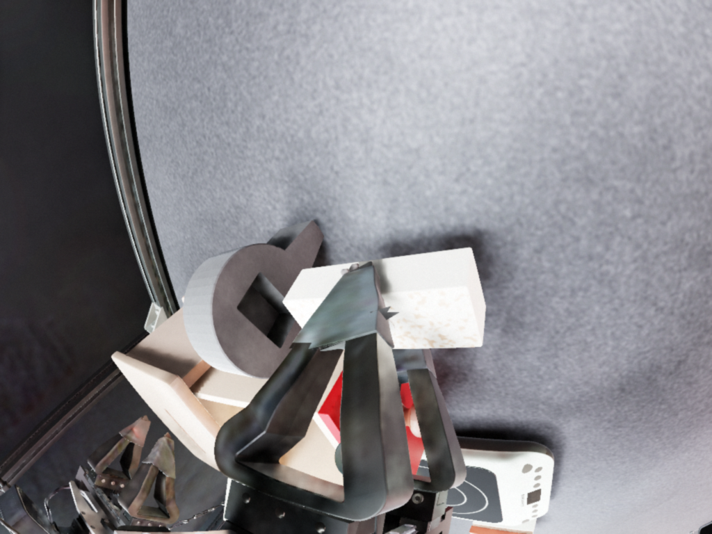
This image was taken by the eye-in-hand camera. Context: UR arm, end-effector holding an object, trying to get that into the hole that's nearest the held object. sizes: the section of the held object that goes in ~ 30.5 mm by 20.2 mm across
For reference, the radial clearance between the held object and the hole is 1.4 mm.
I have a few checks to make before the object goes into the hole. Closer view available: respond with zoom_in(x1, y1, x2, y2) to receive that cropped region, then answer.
zoom_in(150, 110, 550, 510)
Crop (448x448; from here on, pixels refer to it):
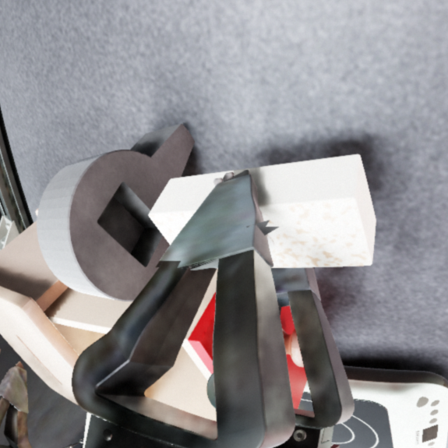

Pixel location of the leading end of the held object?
[177, 223]

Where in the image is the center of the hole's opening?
[134, 225]

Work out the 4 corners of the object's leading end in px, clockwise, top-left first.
[169, 177], [204, 230], [186, 267], [146, 215]

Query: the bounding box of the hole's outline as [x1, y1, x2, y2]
[96, 180, 166, 268]

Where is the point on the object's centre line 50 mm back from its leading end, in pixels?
[298, 216]

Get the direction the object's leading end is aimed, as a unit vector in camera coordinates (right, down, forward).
[-0.86, 0.11, 0.50]

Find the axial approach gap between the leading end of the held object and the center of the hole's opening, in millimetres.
26.3 mm

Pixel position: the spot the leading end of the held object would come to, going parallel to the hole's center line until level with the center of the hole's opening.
[135, 225]

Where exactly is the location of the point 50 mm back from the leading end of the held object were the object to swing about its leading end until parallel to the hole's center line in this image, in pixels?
[292, 216]

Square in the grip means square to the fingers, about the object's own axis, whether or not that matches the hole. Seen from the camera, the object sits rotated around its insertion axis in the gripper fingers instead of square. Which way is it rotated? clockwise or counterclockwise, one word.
clockwise

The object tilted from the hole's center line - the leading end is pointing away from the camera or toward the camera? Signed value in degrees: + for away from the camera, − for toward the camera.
-6

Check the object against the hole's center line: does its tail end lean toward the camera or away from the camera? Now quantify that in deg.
away, 6 degrees

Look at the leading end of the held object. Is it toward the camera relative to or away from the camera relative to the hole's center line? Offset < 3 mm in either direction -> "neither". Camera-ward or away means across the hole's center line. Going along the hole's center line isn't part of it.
neither

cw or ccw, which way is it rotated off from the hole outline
cw

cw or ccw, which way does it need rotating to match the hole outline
ccw

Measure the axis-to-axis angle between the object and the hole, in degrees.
6 degrees
